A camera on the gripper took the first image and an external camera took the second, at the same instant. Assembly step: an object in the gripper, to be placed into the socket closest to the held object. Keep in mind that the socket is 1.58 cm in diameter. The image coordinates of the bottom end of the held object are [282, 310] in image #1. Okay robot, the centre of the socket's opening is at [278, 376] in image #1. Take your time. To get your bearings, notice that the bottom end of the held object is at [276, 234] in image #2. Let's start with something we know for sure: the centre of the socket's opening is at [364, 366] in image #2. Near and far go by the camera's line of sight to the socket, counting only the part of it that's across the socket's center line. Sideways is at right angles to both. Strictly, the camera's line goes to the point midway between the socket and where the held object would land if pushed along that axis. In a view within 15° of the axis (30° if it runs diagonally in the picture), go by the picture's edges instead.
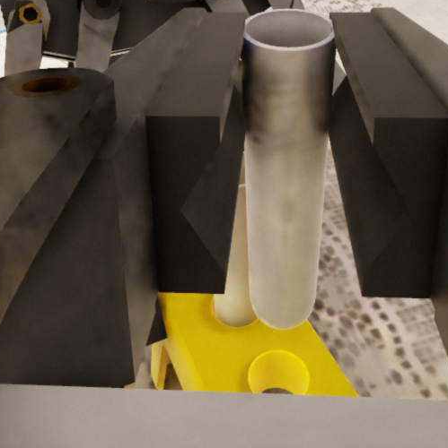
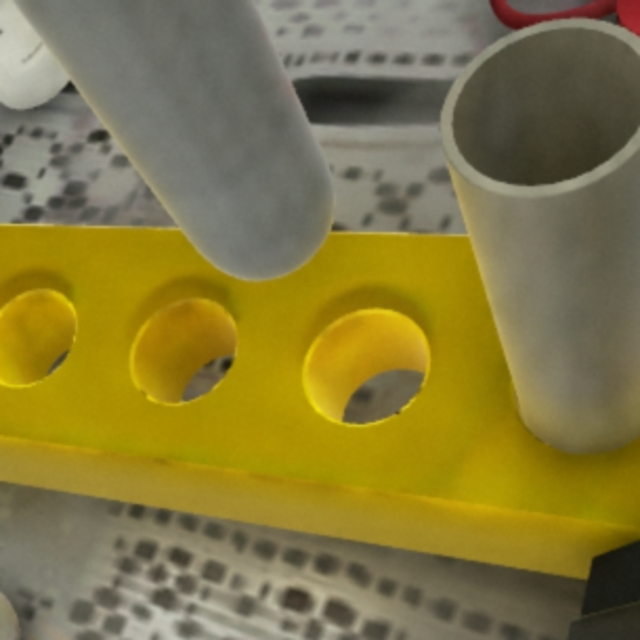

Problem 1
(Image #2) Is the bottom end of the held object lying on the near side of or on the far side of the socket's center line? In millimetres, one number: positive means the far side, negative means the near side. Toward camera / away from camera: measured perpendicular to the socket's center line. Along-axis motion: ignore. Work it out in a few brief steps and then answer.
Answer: Image #2: lower end at [276, 234], socket at [364, 366]
Image #1: lower end at [282, 310], socket at [278, 376]
Let g be the gap along the axis, d the offset away from image #2's camera, and s the offset to the right in image #2
s ≈ -0.9 mm
In image #2 it looks 17.1 mm out along the axis: 0.5 g + 0.87 d + 0.01 s = 17.1
In image #1 it looks 14.9 mm out along the axis: 0.55 g - 0.79 d + 0.27 s = 14.9
Solving: g = 30.6 mm, d = 2.1 mm
Final answer: +2.1
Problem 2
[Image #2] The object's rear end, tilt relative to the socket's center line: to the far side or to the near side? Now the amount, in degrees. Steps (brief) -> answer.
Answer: If it were straight, the object would be seen about 38° from end-on
It's seen about 40° from end-on
Its rear end leans 40 - 38 = 2° to the far side, so its lower end points to the near side
Final answer: 2° to the far side
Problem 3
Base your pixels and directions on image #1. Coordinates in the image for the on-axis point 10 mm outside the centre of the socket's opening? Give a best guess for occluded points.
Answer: [279, 354]
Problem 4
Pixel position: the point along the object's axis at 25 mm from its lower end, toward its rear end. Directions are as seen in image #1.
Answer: [283, 237]
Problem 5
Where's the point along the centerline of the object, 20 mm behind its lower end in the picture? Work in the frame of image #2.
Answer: [205, 112]
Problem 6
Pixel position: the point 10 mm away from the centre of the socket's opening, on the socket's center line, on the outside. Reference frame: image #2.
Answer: [344, 331]
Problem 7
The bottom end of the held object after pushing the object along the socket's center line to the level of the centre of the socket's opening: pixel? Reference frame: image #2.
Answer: [351, 358]
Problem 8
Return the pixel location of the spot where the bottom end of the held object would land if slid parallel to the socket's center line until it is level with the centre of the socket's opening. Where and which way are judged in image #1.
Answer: [278, 384]
